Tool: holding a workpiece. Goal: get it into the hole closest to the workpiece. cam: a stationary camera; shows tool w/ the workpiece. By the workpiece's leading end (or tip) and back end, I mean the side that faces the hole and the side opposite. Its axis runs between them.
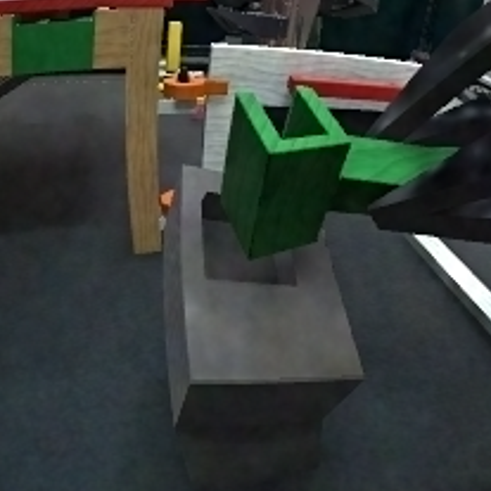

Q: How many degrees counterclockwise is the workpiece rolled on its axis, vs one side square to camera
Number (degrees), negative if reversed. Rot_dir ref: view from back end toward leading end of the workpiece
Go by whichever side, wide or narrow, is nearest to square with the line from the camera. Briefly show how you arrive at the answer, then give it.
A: Across its leading end, its midline runs from (231, 225) to (297, 210)
Square to the camera, that would run from (229, 210) to (300, 225)
So it's rolled about 32° counterclockwise
Answer: +32

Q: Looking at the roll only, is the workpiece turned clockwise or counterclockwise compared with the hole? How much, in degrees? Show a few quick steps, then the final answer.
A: Across its leading end, its midline runs from (231, 225) to (297, 210)
Matched to the hole, that would run from (228, 217) to (300, 218)
So it's rolled about 16° counterclockwise
Answer: Counterclockwise, 16 deg

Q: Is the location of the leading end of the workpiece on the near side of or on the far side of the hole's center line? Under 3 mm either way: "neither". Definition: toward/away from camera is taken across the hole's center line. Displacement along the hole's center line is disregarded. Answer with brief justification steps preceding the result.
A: Leading end at (265, 217), hole at (246, 237)
Gap along the axis ≈ 3.9 mm
Pushed straight in, it lands at (261, 225)
Its miss has a component of 16.4 px to the far side
Scale that way ≈ 2.26 px/mm
Offset = 16.4 / 2.26 = 7.3 mm
Answer: Far side

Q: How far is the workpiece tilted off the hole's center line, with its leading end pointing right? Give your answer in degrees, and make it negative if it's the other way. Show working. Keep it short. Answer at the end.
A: Leading end at (265, 217)
30 mm back along its center line: (282, 142)
If it were straight, that would be at (302, 146)
The difference has a component of 18.6 px left
At about 3.6 px/mm, that's 18.6 / 3.6 = 5.2 mm
Its back end leans asin(5.2 / 30) = 10° that way, so its leading end points right
Answer: +10
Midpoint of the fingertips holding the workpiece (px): (361, 188)
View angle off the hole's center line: 44 deg
